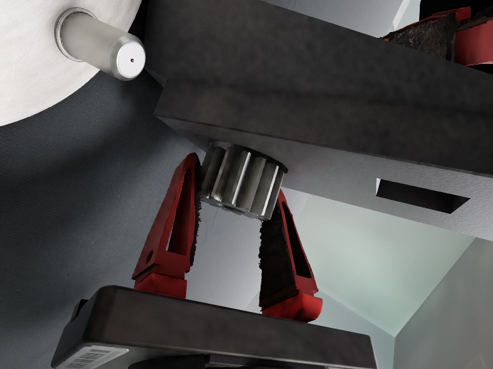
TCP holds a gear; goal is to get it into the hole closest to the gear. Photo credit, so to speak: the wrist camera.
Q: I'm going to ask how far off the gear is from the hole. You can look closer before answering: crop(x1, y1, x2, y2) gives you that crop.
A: crop(180, 90, 330, 240)
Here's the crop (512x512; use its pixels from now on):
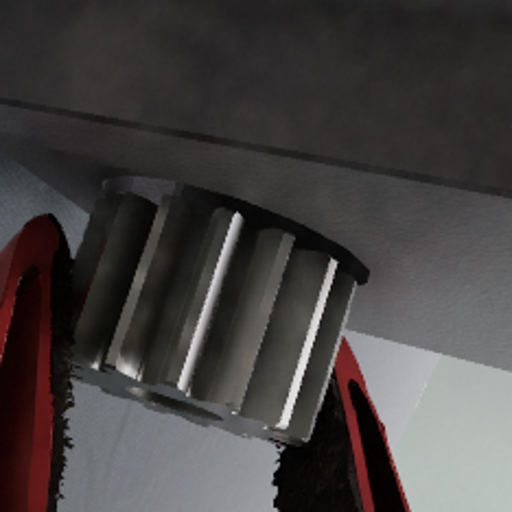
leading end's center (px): [225, 249]
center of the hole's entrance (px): [234, 235]
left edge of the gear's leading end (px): [94, 206]
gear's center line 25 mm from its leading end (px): [174, 402]
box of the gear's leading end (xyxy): [95, 190, 357, 300]
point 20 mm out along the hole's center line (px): [191, 358]
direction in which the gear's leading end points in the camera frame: [0.30, -0.93, 0.19]
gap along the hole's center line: 2 mm
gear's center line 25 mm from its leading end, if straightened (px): [171, 402]
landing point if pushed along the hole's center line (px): [229, 237]
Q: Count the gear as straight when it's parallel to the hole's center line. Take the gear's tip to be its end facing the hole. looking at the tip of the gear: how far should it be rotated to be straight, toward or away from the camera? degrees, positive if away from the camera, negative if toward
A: -3°
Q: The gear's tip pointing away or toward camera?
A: away
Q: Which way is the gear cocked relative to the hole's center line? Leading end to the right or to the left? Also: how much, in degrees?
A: left, 1°
